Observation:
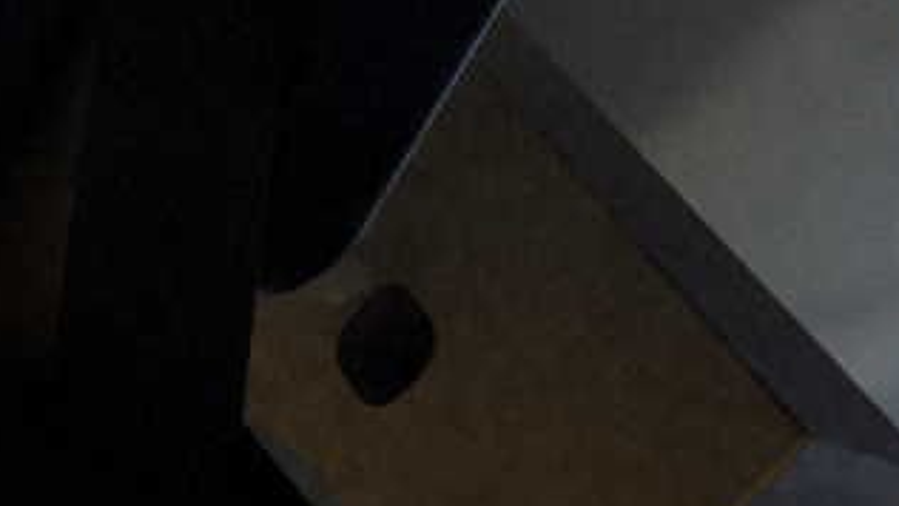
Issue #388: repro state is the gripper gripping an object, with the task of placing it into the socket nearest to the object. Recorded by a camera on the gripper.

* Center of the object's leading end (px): [352, 257]
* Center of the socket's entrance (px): [384, 343]
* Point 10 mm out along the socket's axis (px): [330, 327]
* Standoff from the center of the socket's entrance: 12.7 mm
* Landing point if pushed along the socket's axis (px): [420, 281]

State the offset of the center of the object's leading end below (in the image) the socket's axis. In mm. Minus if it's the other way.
-8.2

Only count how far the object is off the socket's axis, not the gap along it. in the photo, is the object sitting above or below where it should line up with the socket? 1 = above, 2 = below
1

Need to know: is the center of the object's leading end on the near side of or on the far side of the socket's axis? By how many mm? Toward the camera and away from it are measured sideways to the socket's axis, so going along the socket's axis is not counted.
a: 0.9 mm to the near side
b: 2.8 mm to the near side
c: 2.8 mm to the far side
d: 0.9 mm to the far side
b

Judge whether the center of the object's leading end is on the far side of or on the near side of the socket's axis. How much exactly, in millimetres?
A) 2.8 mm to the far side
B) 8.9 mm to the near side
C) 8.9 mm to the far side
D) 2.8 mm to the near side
D
